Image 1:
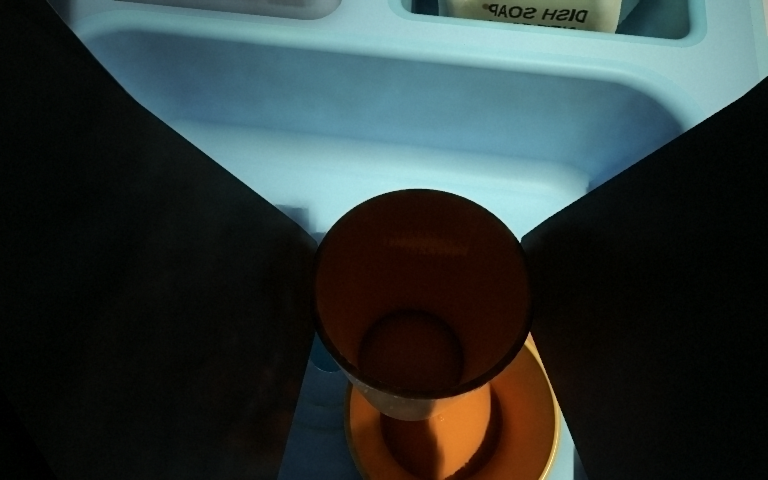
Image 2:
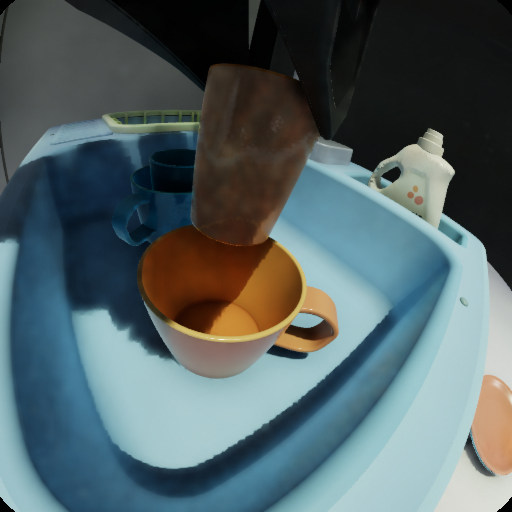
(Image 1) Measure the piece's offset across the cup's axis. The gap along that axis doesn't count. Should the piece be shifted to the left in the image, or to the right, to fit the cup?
It should be shifted to the right.
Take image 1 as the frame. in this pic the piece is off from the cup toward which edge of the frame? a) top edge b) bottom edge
a
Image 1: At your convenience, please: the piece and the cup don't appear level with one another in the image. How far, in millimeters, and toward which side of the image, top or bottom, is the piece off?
Toward the top, 12 mm
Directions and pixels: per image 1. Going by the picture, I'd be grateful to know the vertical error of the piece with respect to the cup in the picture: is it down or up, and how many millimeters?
Up, 12 mm
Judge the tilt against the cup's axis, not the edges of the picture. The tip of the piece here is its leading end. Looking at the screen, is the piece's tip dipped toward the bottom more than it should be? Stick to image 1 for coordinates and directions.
Yes
